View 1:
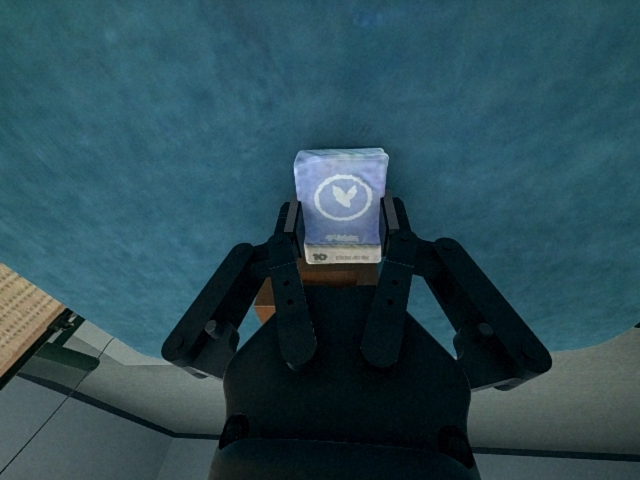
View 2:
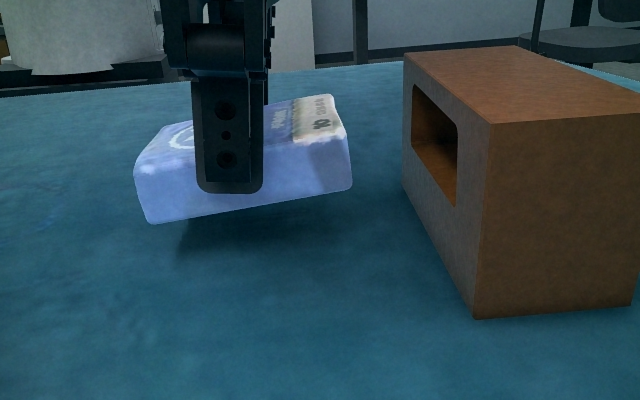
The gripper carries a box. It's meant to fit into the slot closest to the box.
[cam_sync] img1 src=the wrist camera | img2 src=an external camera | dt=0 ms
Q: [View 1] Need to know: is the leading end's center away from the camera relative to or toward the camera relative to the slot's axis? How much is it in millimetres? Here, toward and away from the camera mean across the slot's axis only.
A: 0.7 mm away
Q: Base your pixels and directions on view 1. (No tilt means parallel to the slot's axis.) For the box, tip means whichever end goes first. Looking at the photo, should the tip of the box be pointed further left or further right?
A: It should be pointed further right.
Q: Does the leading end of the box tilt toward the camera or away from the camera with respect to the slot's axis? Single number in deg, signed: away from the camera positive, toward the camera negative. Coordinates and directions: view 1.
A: -7
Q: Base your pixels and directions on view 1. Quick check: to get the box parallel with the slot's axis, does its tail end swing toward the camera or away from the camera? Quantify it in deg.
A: 7 deg toward
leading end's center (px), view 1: (342, 255)
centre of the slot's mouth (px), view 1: (321, 283)
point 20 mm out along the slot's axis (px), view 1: (318, 267)
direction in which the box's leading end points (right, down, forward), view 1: [0.07, 0.83, 0.55]
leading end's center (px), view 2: (343, 135)
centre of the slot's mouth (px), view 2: (431, 137)
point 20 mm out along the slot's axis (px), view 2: (375, 142)
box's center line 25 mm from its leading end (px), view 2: (280, 147)
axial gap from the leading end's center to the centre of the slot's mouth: 29.1 mm
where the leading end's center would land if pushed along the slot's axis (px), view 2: (418, 129)
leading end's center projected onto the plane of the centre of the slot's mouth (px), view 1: (343, 280)
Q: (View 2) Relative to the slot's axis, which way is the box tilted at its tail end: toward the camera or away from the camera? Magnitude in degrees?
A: 3 deg away
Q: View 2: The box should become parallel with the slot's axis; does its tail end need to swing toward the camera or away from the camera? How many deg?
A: 3 deg toward
